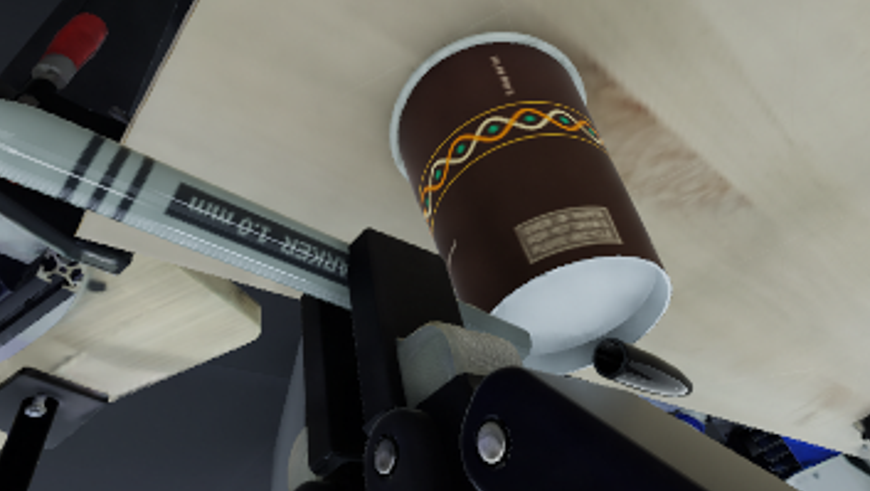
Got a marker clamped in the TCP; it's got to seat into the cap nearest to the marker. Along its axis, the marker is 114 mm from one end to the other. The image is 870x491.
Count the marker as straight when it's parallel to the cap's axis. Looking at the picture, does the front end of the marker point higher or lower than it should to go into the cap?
lower
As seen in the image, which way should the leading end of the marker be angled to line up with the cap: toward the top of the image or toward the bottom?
top
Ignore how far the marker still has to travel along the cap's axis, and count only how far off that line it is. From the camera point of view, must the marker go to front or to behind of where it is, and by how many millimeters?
To behind, 4 mm
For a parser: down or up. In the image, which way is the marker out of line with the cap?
down
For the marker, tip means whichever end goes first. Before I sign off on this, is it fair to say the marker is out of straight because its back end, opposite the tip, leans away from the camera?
Yes
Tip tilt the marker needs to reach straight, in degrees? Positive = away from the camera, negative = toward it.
+2°
